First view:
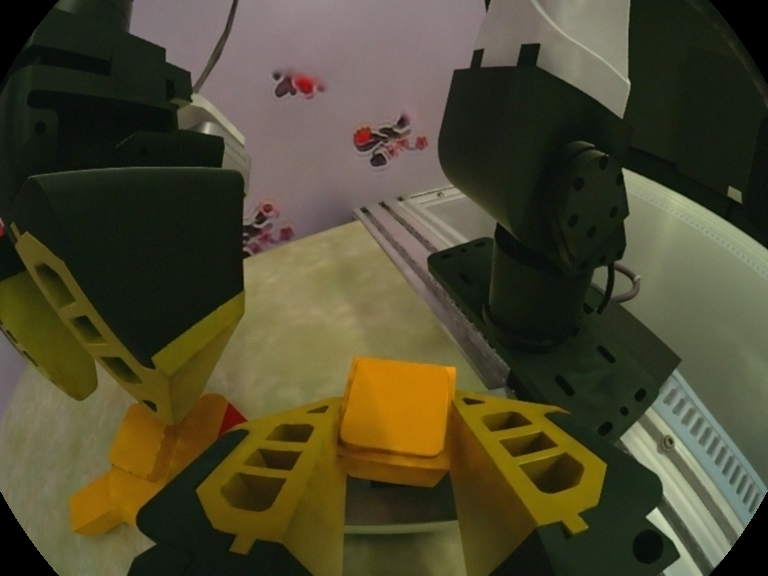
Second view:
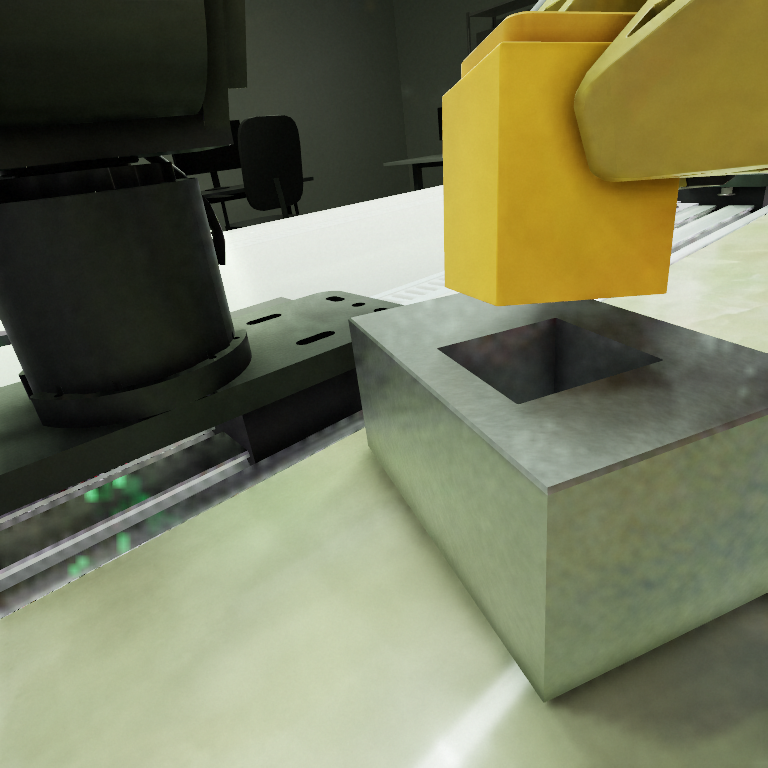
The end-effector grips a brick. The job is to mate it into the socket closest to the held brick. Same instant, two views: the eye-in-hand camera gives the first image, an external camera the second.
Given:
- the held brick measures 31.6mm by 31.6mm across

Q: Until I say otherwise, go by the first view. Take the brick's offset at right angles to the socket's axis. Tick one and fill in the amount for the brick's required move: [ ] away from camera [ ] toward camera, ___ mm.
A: Away from camera, 1.9 mm
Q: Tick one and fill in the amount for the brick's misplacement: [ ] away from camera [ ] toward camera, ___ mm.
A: Toward camera, 1.9 mm
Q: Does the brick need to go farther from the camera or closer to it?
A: Farther from the camera, by 1.9 mm.
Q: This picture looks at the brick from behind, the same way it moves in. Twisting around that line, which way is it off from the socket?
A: Clockwise.
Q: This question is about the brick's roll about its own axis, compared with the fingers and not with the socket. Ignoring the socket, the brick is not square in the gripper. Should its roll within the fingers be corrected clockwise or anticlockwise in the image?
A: Anticlockwise
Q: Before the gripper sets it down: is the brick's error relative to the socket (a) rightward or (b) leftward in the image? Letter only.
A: a
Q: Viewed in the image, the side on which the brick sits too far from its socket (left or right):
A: Right
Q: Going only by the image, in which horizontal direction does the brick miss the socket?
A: Rightward
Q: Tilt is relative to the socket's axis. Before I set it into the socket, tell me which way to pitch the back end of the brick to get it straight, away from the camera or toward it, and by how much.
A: Away from the camera by 8°
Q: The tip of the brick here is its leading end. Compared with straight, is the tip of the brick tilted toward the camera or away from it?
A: The tip is tilted 8° away from the camera.
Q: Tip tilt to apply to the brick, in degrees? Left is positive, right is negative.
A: -4°
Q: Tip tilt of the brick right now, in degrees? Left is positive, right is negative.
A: +4°
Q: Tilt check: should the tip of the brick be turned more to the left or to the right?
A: right
